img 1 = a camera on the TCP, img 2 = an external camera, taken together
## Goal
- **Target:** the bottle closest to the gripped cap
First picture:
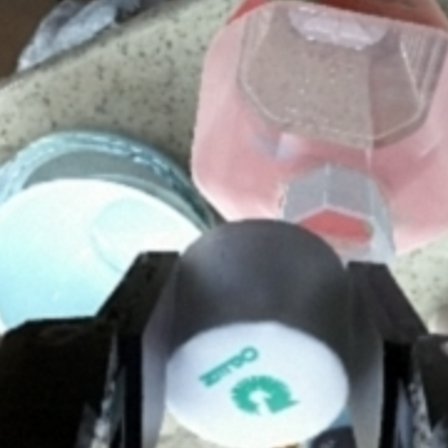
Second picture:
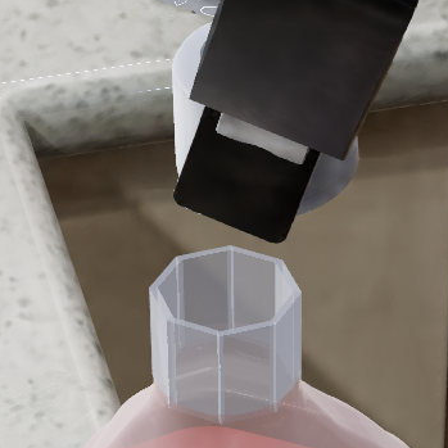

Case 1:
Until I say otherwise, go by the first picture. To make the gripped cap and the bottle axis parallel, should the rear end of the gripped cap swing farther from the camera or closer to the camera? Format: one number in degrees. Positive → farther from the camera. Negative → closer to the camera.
-4
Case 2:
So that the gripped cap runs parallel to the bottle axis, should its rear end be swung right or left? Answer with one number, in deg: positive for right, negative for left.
-6
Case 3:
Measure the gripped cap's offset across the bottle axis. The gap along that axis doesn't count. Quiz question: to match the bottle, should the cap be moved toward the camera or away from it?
Away from it
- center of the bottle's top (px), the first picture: (331, 258)
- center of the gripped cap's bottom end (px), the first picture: (260, 289)
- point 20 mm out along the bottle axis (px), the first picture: (329, 318)
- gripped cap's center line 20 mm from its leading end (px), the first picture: (256, 374)
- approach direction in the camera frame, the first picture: [0.09, -0.44, 0.90]
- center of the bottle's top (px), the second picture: (225, 289)
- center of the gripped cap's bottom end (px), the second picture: (268, 162)
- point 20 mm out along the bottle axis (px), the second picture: (224, 198)
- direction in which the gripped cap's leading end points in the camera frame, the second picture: [0.11, 0.71, 0.70]
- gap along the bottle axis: 19.4 mm
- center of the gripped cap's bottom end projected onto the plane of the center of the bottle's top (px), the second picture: (268, 251)
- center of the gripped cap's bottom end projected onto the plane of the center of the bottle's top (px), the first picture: (271, 234)
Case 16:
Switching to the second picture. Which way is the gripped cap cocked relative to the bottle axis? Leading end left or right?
right
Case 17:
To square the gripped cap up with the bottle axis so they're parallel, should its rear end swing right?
yes
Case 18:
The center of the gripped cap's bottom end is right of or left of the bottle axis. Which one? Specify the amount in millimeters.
right, 7.9 mm
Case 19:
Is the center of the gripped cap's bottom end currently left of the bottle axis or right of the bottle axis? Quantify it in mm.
right, 7.9 mm
